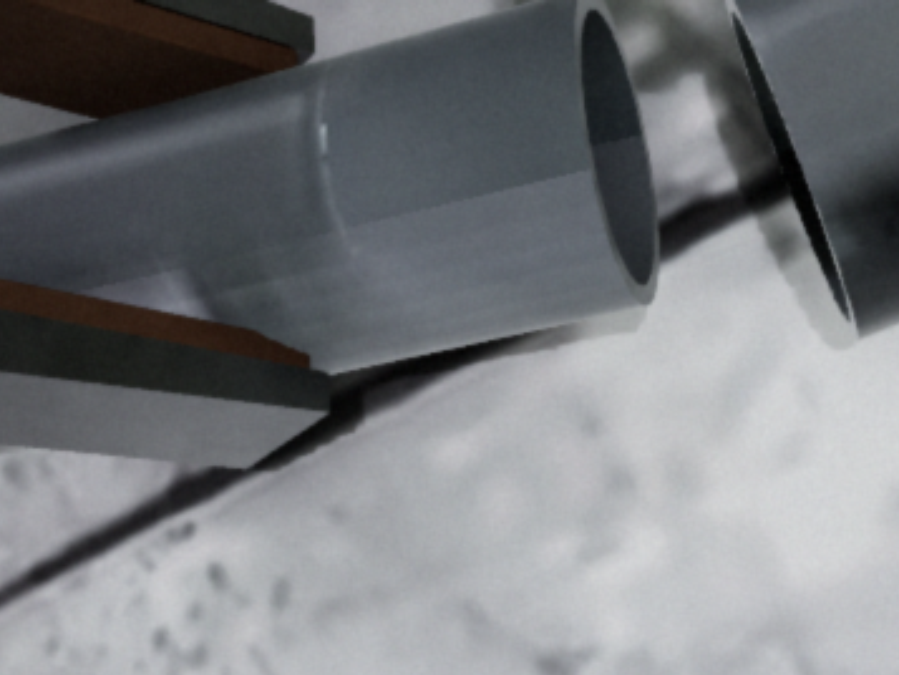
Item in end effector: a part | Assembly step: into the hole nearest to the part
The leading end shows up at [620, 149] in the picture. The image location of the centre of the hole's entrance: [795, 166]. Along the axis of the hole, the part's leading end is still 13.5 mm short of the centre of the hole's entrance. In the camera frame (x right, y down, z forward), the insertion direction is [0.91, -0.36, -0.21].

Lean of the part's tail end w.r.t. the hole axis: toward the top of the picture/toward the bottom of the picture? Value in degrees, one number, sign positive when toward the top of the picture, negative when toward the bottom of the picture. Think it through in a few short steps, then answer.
Leading end at [620, 149]
50 mm back along its center line: [107, 262]
If it were straight, that would be at [111, 375]
The difference has a component of 109.1 px toward the top of the picture
At about 11.05 px/mm, that's 109.1 / 11.05 = 9.9 mm
Its tail end leans asin(9.9 / 50) = 11° that way, so its leading end points toward the bottom of the picture
=> +11

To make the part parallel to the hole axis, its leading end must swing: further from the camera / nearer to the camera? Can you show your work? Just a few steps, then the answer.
If it were straight, the part would be seen about 92° from end-on
It's seen about 101° from end-on
Its tail end leans 101 - 92 = 9° further from the camera, so its leading end points nearer to the camera
=> further

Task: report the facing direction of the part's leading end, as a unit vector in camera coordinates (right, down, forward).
[0.94, -0.13, -0.31]

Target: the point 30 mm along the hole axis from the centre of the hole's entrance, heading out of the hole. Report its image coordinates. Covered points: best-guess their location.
[487, 299]

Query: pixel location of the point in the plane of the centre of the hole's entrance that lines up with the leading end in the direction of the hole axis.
[769, 83]
